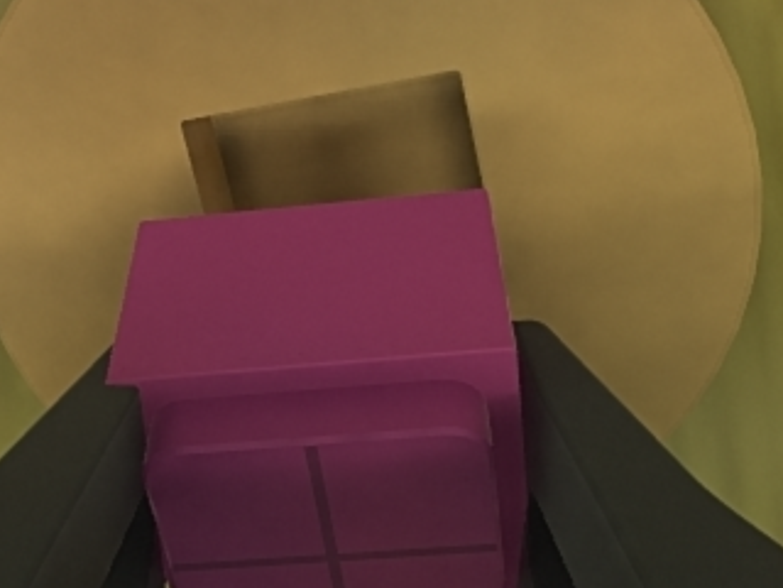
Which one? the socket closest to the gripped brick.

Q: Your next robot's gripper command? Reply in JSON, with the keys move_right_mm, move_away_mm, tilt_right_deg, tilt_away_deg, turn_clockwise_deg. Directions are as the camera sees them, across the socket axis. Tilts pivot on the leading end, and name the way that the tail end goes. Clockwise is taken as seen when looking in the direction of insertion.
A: {"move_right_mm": 0.0, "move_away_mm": 0.4, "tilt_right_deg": -6, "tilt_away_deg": -14, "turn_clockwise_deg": -6}

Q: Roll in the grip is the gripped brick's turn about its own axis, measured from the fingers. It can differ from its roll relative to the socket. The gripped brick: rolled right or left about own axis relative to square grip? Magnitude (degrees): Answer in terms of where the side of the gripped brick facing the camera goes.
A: left, 7°
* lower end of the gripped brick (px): (332, 333)
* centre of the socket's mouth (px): (347, 225)
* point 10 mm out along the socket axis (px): (342, 265)
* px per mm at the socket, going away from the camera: 7.9
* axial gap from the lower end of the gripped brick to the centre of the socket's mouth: 25.1 mm
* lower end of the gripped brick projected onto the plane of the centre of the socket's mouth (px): (347, 222)
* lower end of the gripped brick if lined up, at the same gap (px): (332, 337)
